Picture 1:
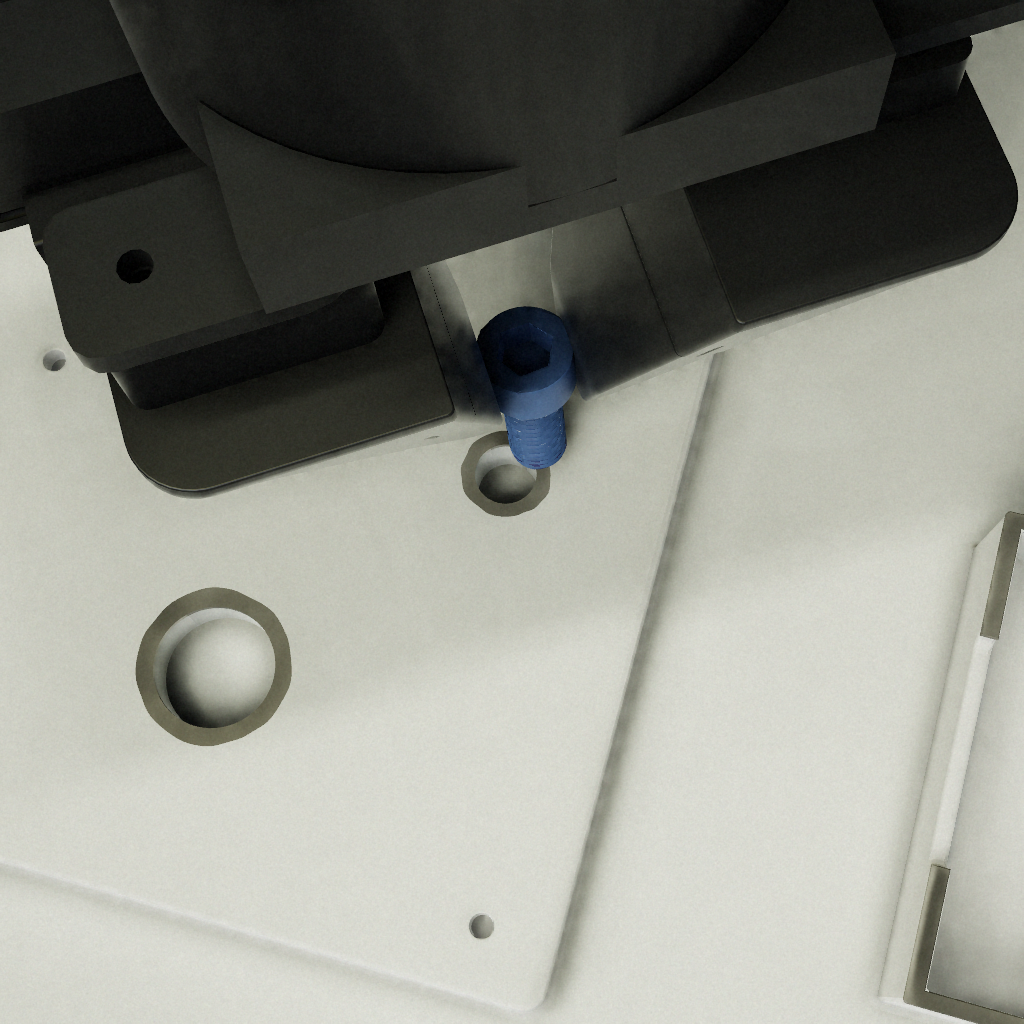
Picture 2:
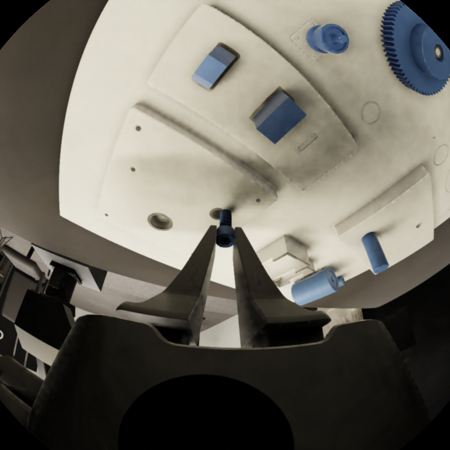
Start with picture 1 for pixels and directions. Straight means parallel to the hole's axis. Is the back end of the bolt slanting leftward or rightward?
It slants leftward.

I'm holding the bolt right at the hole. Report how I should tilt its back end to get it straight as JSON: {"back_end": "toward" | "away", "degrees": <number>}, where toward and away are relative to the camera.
{"back_end": "toward", "degrees": 8.1}

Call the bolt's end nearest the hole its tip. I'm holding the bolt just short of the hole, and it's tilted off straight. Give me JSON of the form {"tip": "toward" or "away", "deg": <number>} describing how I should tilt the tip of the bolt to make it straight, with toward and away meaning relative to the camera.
{"tip": "away", "deg": 8.1}

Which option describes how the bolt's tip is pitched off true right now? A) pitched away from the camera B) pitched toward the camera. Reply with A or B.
B

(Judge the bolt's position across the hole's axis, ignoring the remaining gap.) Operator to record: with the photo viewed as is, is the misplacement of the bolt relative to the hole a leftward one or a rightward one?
Rightward

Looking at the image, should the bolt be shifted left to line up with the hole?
Yes

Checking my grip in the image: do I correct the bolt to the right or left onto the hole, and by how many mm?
Left, 5 mm

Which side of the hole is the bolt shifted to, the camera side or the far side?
The far side, 4 mm.

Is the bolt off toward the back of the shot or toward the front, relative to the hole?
Toward the back
